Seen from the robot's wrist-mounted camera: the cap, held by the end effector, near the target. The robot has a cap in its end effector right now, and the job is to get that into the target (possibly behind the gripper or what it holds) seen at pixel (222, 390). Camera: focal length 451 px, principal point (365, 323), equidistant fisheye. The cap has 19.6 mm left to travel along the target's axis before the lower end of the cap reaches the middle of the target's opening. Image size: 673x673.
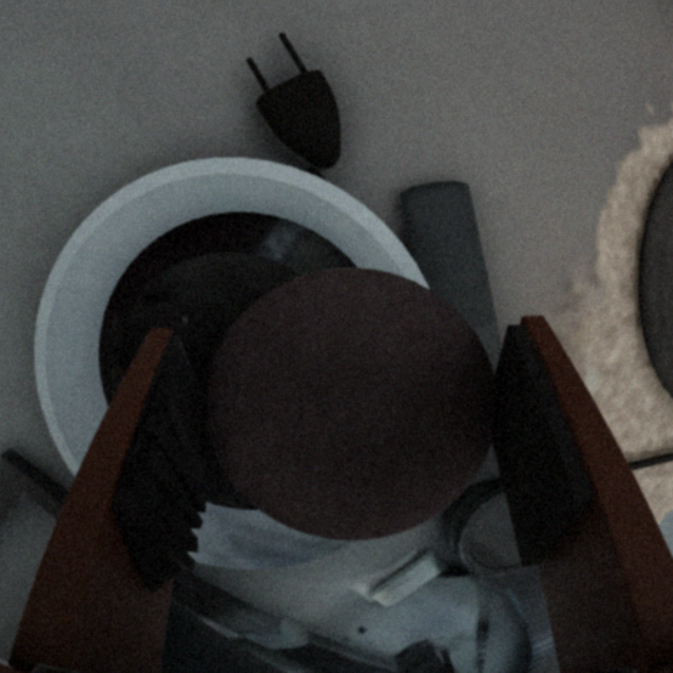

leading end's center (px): (351, 413)
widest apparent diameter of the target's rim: 397 px
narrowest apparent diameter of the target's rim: 372 px
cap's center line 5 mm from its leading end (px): (351, 422)
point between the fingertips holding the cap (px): (348, 378)
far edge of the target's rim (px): (191, 550)
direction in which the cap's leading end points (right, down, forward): [-0.03, -0.17, 0.99]
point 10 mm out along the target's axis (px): (213, 403)
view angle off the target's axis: 22 degrees
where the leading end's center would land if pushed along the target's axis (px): (346, 384)

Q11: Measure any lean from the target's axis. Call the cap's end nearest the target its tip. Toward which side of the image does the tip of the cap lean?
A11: Right

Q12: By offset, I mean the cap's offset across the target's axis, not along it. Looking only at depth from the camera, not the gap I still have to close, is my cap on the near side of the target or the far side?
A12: It's on the near side.

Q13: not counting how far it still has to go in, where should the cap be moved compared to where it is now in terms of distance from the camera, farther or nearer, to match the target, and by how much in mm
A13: farther, 10.0 mm
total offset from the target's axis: 30.5 mm
